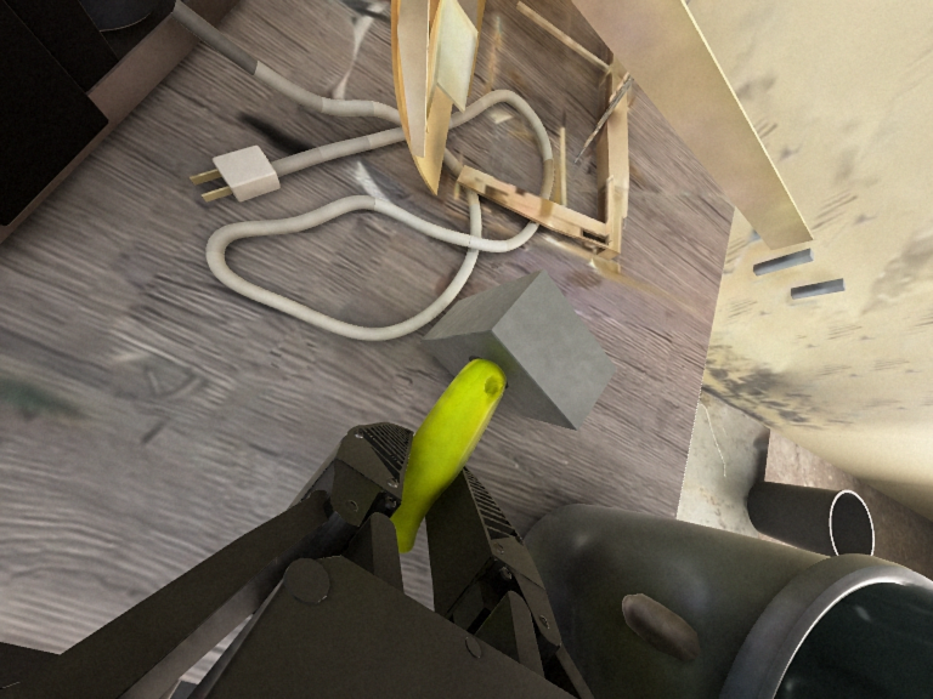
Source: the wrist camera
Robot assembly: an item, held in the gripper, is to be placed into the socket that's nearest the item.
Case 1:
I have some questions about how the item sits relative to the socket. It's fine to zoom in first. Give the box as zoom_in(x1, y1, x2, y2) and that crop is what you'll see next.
zoom_in(310, 290, 580, 560)
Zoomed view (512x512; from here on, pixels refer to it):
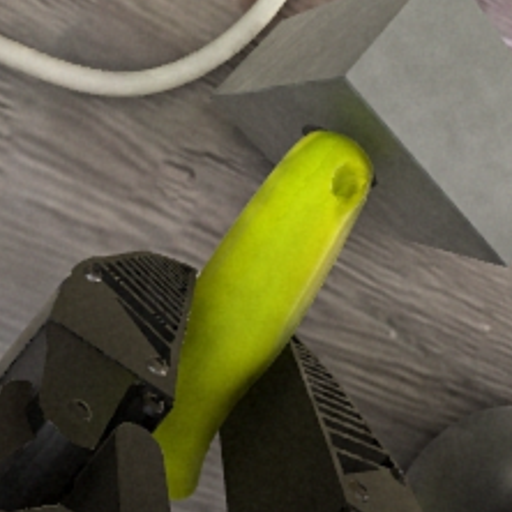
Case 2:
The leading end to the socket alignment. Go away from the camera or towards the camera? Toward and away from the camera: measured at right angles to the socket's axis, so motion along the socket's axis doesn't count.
Away
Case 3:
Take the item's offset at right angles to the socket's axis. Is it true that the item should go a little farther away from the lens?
Yes
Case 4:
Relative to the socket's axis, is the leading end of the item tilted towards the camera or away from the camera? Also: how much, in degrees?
Towards, 2°
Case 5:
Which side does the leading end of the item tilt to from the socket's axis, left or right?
Left
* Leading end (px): (348, 142)
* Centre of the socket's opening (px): (338, 156)
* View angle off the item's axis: 72°
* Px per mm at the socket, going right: 3.5
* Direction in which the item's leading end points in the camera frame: [0.54, -0.79, 0.31]
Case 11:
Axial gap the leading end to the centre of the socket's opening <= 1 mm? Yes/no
Yes
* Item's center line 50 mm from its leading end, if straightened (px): (222, 297)
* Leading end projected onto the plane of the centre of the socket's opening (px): (349, 140)
